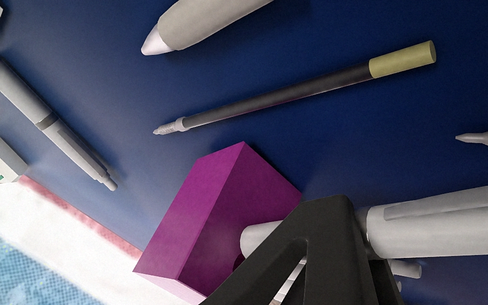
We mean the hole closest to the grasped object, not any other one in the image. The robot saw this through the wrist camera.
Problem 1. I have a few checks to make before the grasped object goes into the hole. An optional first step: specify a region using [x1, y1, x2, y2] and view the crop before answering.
[160, 125, 340, 305]
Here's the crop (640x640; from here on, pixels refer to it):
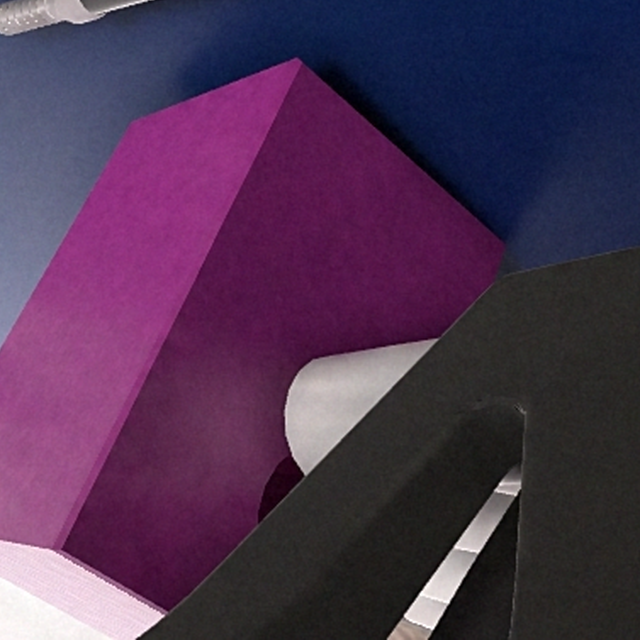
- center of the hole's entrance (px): (317,520)
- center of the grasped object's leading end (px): (332,421)
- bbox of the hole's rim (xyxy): [258, 443, 372, 601]
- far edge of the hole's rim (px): (372,521)
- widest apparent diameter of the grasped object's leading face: 132 px
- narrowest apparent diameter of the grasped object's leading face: 93 px
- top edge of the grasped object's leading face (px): (332,356)
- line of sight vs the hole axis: 40°
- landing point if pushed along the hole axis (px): (317,421)
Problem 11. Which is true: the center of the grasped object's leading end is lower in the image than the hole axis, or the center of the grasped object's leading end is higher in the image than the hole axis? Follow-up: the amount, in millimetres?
higher, 8.5 mm
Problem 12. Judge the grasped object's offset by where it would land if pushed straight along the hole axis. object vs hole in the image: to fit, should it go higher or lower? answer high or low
low
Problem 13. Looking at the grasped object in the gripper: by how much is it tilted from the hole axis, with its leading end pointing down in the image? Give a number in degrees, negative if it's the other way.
4
